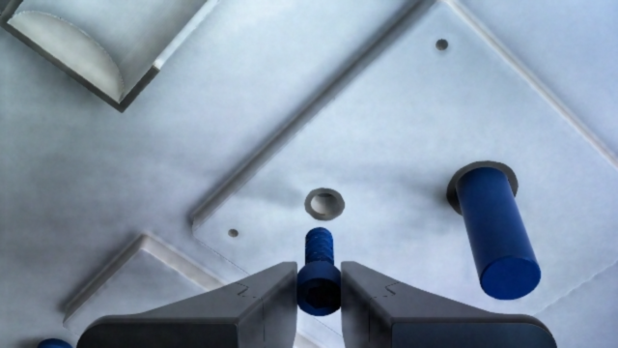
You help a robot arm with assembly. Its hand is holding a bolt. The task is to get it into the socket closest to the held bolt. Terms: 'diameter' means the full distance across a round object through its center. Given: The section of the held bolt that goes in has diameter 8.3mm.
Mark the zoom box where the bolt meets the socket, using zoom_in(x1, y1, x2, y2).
zoom_in(240, 158, 430, 348)
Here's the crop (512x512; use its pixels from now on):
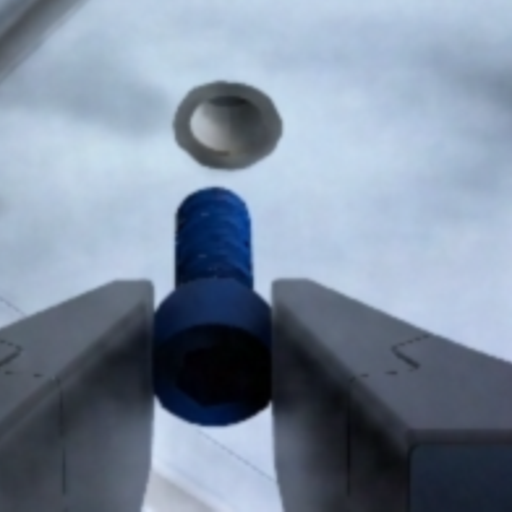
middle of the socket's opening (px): (227, 126)
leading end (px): (213, 219)
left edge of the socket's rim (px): (189, 126)
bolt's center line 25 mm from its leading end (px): (213, 355)
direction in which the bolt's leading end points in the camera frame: [0.01, -0.46, 0.89]
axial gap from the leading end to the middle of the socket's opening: 16.6 mm
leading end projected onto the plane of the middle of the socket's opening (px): (213, 129)
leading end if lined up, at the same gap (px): (228, 216)
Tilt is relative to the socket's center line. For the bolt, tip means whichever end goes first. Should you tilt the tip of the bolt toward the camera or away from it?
toward
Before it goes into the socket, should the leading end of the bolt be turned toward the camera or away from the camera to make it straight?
toward
